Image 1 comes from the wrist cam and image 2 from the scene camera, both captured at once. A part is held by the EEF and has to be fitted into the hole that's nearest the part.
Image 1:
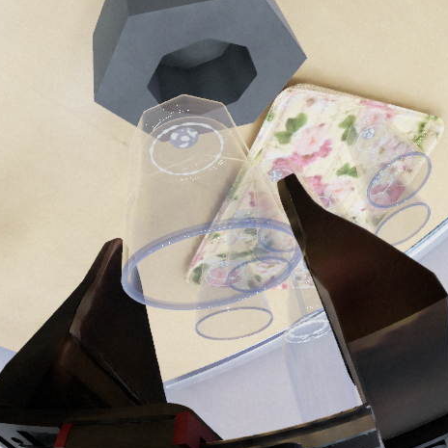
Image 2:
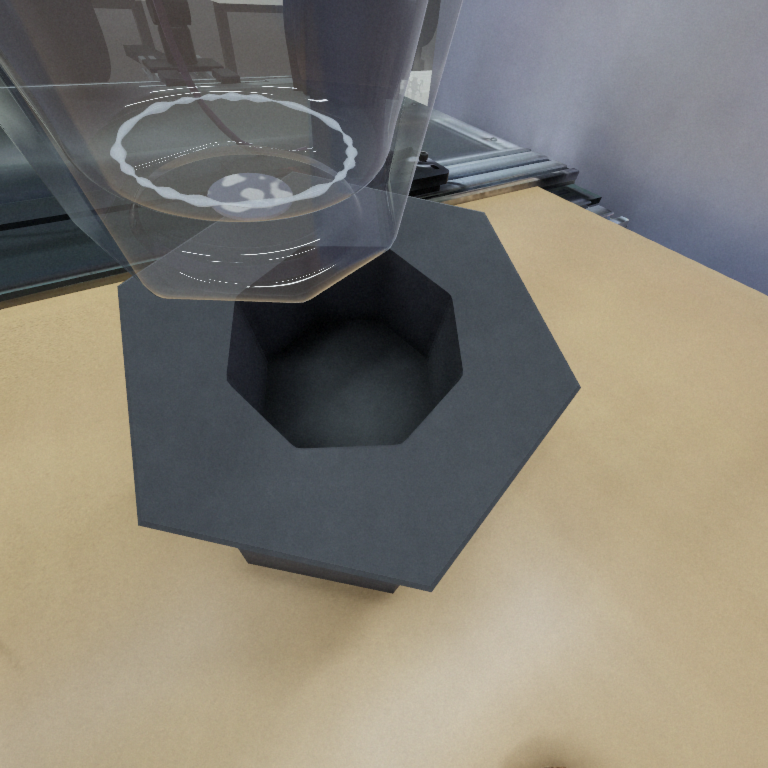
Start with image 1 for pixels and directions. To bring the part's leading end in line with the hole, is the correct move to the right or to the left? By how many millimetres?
15.8 mm right
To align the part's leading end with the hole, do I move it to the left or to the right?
right
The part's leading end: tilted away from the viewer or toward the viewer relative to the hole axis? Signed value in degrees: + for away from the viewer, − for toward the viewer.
12
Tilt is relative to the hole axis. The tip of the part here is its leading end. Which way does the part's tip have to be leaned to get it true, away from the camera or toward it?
Toward
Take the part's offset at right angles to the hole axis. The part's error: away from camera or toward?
Toward the camera.
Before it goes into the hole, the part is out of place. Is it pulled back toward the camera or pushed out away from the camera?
Pulled back
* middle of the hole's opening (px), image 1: (203, 80)
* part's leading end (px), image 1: (183, 134)
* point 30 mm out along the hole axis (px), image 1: (216, 127)
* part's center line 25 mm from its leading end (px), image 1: (192, 175)
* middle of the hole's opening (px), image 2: (347, 335)
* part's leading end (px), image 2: (253, 209)
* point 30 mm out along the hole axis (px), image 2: (343, 246)
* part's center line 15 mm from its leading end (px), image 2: (235, 105)
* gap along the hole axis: 31.7 mm
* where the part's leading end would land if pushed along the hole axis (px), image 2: (285, 313)
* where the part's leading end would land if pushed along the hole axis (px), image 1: (172, 84)
